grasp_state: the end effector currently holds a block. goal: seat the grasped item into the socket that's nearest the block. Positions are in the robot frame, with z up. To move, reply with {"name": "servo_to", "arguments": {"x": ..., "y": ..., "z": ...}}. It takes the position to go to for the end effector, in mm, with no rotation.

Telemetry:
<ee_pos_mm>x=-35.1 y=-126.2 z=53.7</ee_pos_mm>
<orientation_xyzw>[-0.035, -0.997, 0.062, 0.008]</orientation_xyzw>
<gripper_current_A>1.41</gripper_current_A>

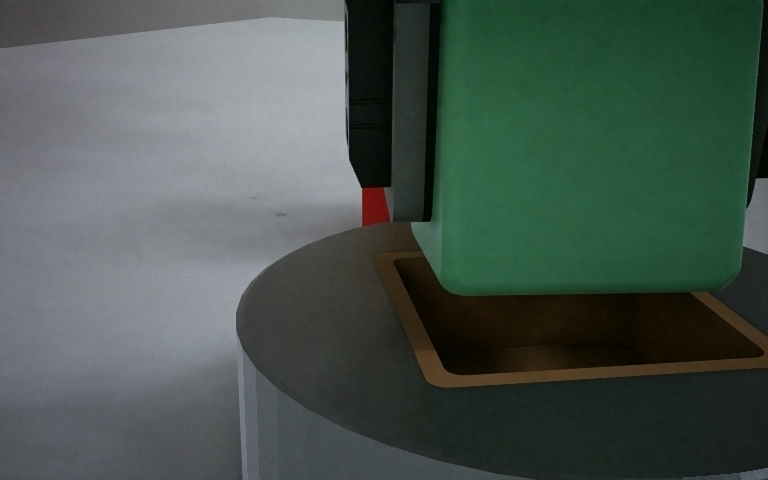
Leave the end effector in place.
{"name": "servo_to", "arguments": {"x": -35.1, "y": -126.2, "z": 53.7}}
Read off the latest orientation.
[-0.035, -0.997, 0.062, 0.008]
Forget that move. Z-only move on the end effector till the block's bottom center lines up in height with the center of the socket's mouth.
{"name": "servo_to", "arguments": {"x": -35.1, "y": -126.2, "z": 47.5}}
